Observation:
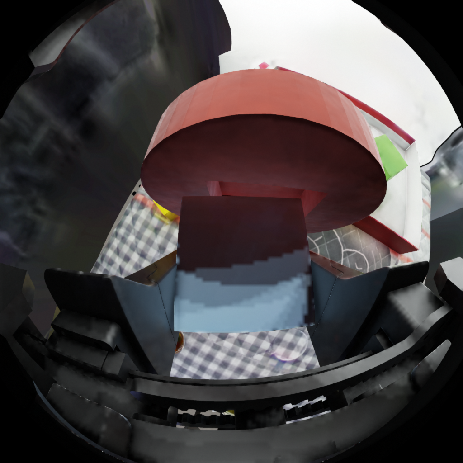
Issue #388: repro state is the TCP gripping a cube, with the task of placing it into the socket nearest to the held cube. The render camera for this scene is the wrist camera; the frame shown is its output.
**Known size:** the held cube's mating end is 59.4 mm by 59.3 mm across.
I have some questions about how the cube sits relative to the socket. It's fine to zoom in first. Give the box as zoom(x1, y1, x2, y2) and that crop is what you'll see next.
zoom(90, 90, 360, 360)
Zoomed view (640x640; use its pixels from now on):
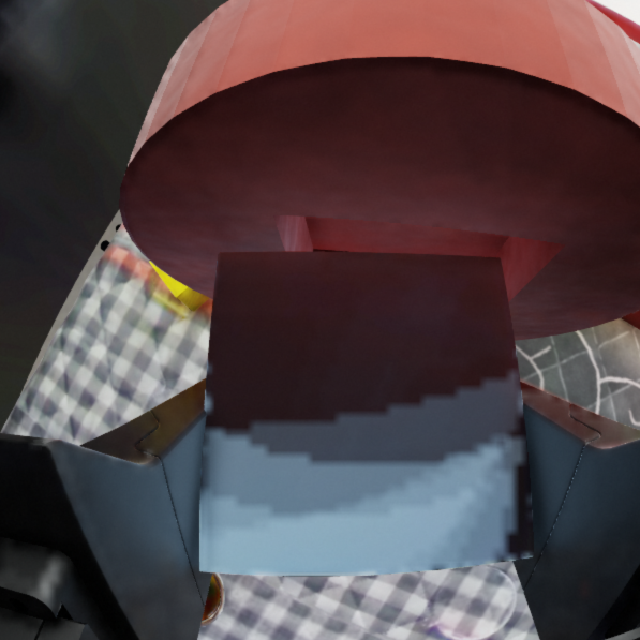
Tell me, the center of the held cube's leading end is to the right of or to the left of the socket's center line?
left
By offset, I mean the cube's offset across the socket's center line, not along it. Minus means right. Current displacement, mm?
13.8 mm
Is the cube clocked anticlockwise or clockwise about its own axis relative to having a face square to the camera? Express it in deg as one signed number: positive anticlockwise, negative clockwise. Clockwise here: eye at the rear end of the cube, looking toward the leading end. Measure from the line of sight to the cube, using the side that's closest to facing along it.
-5
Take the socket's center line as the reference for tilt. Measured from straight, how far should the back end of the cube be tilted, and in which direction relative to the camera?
7°, away from the camera
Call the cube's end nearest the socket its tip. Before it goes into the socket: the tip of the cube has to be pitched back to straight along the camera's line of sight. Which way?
Toward the lens
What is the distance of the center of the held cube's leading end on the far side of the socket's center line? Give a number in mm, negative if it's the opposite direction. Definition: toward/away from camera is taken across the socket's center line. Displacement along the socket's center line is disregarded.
+3.9
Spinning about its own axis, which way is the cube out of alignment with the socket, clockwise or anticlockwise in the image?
It's out clockwise.
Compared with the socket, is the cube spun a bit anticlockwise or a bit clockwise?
clockwise
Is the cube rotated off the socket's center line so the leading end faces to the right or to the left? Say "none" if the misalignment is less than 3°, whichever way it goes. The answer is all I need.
left
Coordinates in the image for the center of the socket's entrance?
(408, 279)
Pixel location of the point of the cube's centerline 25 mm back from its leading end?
(355, 405)
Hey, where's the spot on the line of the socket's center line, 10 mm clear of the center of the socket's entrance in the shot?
(406, 317)
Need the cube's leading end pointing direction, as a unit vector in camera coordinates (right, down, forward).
[-0.01, -0.94, 0.34]
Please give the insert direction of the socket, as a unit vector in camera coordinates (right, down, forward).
[0.10, -0.97, 0.22]
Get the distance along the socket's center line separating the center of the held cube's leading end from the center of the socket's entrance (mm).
8.1
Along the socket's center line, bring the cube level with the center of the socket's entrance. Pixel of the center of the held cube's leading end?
(355, 280)
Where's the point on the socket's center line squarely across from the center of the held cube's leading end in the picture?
(406, 309)
